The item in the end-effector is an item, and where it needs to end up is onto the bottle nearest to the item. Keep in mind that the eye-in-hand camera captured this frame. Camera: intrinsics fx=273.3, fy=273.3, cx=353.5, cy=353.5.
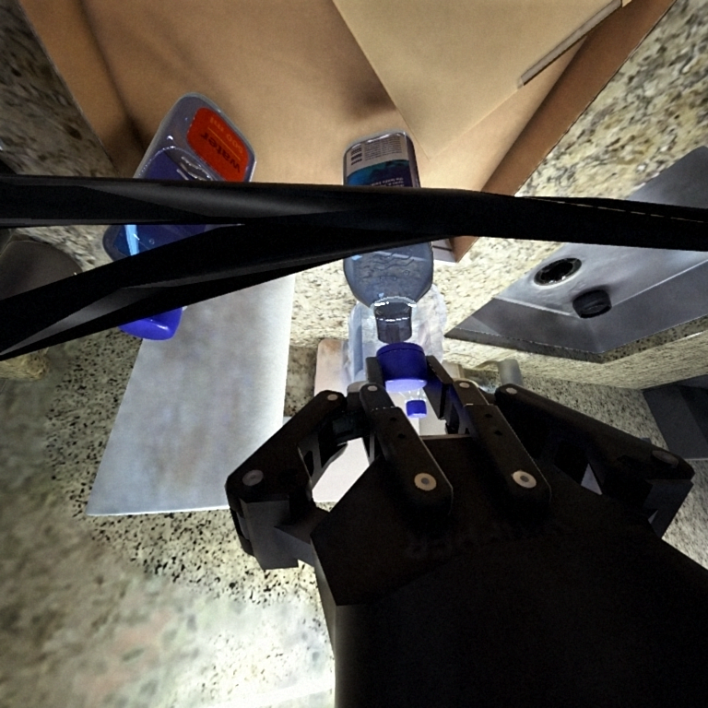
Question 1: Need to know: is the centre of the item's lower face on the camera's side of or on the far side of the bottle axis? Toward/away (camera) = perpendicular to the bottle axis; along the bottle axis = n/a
camera's side
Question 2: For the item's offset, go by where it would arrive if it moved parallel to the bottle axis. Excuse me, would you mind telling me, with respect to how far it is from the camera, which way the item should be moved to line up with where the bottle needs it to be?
Farther from the camera
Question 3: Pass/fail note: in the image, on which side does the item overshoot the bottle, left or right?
Right
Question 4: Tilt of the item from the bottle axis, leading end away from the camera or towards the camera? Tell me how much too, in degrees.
towards, 1°
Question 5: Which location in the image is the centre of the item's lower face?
(399, 351)
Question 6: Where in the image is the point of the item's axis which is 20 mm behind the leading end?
(402, 383)
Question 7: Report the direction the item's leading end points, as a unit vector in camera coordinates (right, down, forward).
[-0.02, -0.92, 0.40]
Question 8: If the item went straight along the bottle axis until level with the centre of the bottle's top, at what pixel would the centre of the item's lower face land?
(397, 332)
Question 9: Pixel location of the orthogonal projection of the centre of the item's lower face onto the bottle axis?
(396, 355)
